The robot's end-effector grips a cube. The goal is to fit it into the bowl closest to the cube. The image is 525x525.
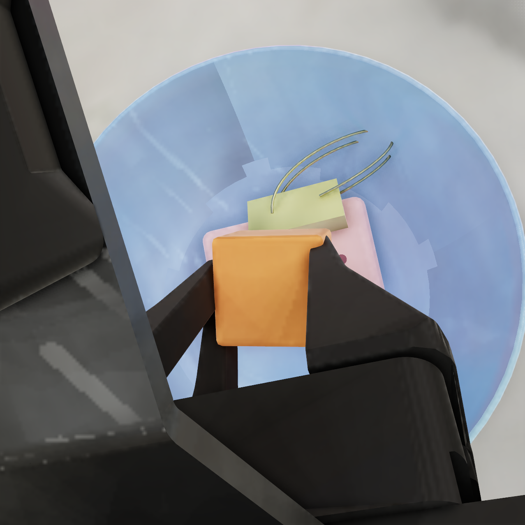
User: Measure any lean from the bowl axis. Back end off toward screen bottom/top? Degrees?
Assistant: Toward screen bottom, 17°
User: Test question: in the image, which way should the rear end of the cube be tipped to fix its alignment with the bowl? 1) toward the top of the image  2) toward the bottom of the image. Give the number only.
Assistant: 1
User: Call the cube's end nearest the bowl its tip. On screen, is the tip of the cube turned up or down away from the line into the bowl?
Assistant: up
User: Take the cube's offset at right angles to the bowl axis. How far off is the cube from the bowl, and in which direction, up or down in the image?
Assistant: 2.9 mm down
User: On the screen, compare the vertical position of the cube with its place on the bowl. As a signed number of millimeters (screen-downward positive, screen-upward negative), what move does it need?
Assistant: -2.9 mm
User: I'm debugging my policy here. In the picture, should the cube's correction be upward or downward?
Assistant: Upward
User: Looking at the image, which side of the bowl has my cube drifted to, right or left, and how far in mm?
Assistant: Right, 5.7 mm
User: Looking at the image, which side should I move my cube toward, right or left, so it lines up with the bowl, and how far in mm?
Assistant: Left, 5.7 mm
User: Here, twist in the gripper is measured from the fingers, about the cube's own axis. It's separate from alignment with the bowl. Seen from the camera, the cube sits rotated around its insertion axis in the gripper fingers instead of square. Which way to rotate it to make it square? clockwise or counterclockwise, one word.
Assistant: counterclockwise
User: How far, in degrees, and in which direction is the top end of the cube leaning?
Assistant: 2° to the left
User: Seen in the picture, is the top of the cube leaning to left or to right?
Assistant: left
